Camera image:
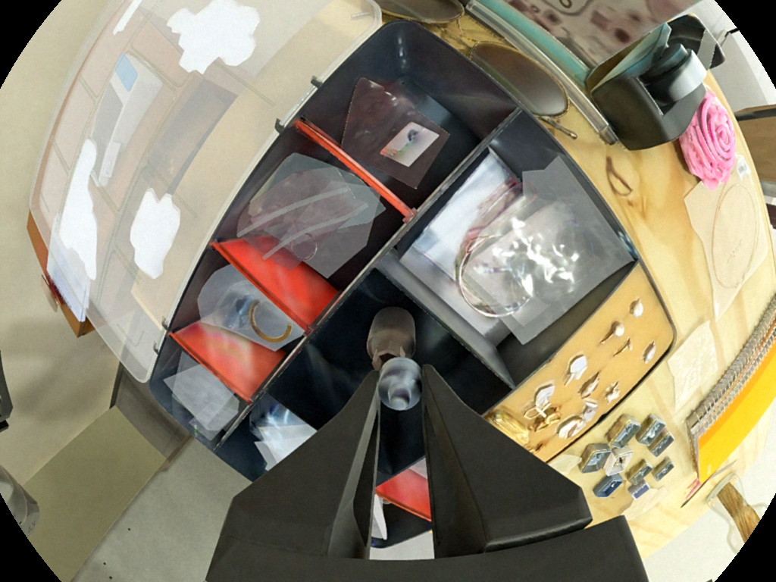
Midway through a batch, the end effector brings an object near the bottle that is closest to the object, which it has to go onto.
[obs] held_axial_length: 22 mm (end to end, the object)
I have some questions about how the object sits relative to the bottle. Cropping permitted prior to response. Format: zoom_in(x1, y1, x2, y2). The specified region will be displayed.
zoom_in(330, 330, 460, 460)
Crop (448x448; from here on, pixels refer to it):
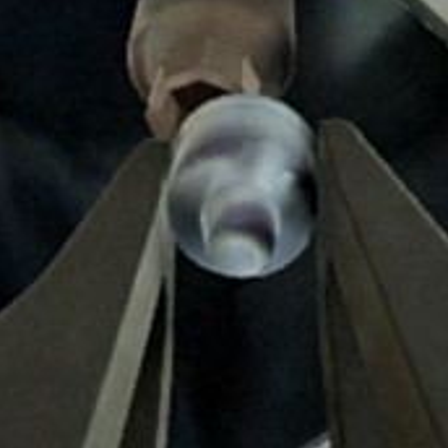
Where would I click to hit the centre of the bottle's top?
(200, 117)
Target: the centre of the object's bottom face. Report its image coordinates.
(246, 164)
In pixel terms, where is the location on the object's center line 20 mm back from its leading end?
(241, 242)
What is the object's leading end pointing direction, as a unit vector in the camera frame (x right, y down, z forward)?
[0.06, -0.09, 0.99]
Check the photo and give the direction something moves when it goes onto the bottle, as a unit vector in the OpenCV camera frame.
[0.09, -0.28, 0.96]
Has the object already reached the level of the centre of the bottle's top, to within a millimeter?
no
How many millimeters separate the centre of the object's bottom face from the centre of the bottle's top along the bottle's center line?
6 mm
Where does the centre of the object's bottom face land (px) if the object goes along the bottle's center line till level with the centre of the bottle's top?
(249, 137)
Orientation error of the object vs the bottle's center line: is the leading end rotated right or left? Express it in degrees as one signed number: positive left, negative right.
0.1
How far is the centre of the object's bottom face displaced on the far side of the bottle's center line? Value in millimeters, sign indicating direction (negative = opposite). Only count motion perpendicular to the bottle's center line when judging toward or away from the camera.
2
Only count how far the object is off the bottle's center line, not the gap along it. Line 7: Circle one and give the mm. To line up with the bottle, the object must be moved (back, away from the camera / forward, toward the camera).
Forward, toward the camera, 2 mm
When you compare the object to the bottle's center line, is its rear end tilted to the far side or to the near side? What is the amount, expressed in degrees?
near side, 11.3°
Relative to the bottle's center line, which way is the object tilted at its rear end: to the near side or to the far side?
near side
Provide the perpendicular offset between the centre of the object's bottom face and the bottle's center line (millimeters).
6 mm
